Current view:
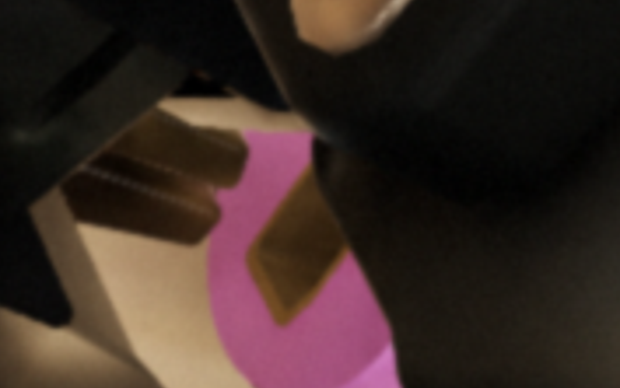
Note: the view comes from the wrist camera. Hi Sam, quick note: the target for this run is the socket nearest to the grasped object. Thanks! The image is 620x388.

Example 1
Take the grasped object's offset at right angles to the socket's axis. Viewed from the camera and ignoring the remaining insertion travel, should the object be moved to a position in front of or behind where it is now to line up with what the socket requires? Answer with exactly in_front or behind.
in_front
